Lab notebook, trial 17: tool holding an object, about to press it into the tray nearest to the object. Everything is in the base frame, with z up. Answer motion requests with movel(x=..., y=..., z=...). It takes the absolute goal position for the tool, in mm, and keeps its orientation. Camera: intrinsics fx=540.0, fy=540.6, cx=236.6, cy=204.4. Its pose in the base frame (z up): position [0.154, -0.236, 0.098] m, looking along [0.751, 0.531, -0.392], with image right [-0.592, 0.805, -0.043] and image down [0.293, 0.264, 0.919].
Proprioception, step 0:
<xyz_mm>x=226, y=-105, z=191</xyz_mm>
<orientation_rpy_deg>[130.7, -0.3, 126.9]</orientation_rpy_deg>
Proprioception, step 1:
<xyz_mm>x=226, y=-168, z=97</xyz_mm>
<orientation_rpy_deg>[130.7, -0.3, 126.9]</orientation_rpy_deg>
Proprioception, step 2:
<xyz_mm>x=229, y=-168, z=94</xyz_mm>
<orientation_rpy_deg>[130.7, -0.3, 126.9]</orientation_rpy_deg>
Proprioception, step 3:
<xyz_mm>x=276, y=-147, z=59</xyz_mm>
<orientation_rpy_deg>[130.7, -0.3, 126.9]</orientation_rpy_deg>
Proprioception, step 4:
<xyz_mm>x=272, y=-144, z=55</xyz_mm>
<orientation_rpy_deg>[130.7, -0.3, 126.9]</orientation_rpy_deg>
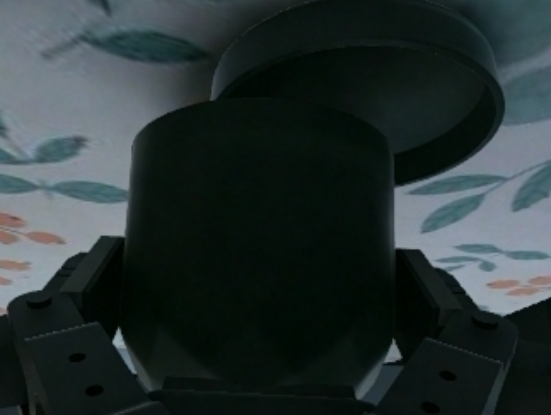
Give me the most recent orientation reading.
[130.7, -0.3, 126.9]
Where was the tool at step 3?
x=276, y=-147, z=59
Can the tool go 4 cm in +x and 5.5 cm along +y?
movel(x=312, y=-89, z=55)
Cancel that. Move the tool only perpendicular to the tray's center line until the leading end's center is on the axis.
movel(x=252, y=-127, z=55)
